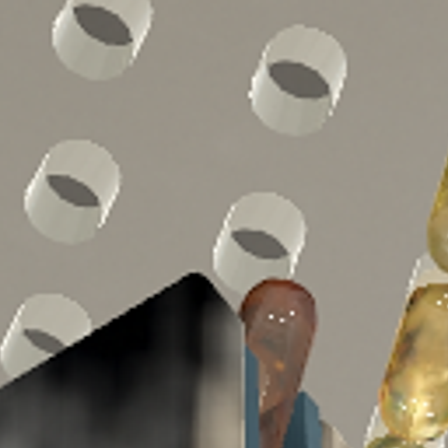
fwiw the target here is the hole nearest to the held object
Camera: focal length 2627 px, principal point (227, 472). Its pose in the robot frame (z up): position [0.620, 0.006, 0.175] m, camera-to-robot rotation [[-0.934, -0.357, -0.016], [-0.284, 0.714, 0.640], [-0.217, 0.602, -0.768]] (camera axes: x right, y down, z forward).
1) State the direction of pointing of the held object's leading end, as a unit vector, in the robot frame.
[0.04, -0.15, -0.99]
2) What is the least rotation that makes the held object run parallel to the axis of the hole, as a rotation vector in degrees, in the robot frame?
[9, 2, 0]
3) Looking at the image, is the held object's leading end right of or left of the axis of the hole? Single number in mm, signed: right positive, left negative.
3.2
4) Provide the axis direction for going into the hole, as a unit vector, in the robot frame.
[0.00, 0.00, -1.00]
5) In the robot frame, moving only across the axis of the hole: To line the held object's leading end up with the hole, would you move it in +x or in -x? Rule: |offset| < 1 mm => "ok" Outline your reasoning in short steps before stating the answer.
Move right ≈ -3.2 mm, along [-1.00, -0.01, 0.00]
Move away from the camera ≈ 3.1 mm, along [-0.01, 1.00, 0.00]
x: -3.2 × -1.0 + 3.1 × -0.01 = 3.2 mm
So: +x
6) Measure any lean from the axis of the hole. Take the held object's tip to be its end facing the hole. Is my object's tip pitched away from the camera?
No.
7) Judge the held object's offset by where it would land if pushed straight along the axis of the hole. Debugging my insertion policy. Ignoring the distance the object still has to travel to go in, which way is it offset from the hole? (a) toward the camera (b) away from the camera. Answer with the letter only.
a
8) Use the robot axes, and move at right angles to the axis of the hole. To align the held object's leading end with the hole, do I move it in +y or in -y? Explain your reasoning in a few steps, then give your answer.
Move right ≈ -3.2 mm, along [-1.00, -0.01, 0.00]
Move away from the camera ≈ 3.1 mm, along [-0.01, 1.00, 0.00]
y: -3.2 × -0.01 + 3.1 × 1.0 = 3.1 mm
So: +y
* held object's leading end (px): (286, 290)
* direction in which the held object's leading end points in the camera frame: [0.22, -0.72, 0.66]
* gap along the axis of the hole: 6.1 mm
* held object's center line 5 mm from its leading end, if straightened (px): (273, 327)
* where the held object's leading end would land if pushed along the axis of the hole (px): (302, 247)
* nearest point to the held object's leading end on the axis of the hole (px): (235, 306)
